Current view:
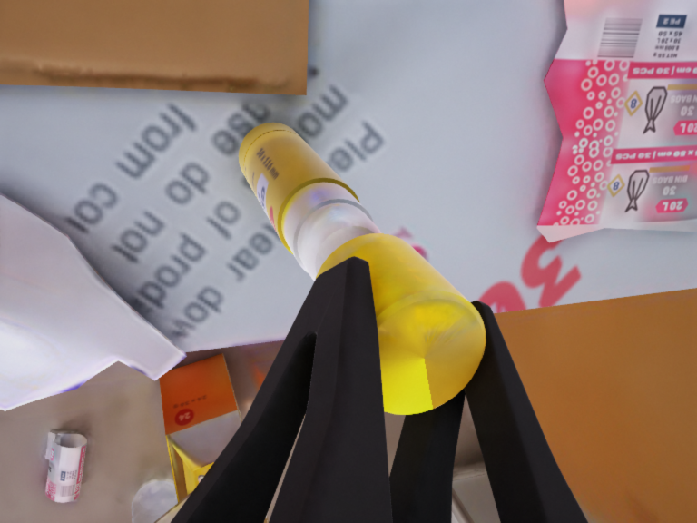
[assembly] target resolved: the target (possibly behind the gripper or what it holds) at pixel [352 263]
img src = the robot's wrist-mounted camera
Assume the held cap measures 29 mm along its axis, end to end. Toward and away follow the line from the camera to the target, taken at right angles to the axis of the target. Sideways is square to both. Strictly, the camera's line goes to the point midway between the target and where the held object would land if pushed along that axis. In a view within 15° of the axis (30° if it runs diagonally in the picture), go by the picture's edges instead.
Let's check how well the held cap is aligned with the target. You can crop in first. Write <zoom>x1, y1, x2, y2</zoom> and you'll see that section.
<zoom>250, 170, 490, 410</zoom>
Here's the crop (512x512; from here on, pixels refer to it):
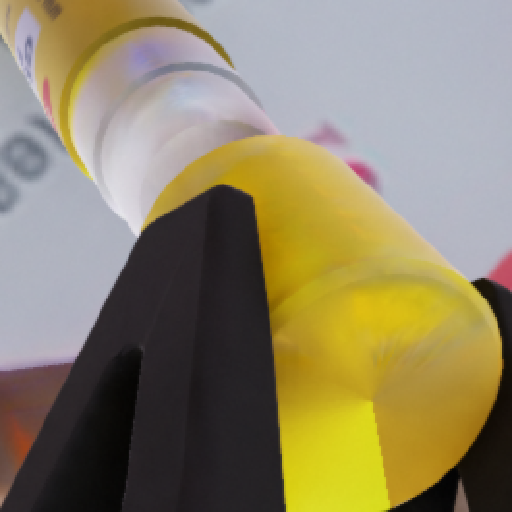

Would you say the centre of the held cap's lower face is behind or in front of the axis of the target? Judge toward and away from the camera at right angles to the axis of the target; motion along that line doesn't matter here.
in front

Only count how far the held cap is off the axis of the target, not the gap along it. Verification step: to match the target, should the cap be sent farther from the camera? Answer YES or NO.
YES

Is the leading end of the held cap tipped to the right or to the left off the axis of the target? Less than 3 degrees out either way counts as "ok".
ok

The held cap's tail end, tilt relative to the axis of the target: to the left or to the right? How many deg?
1 degree right

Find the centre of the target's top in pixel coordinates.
(219, 198)

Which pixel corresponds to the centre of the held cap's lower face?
(255, 253)

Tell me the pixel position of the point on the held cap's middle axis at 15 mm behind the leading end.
(310, 322)

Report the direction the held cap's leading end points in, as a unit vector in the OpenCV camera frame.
[-0.31, -0.39, 0.87]

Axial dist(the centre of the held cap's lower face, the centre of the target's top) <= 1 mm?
no

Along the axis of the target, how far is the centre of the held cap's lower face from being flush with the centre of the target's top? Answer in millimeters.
16.8 mm

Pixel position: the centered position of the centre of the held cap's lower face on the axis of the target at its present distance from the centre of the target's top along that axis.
(269, 264)

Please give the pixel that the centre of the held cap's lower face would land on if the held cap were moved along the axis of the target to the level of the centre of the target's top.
(206, 188)

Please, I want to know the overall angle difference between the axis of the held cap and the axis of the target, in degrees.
1
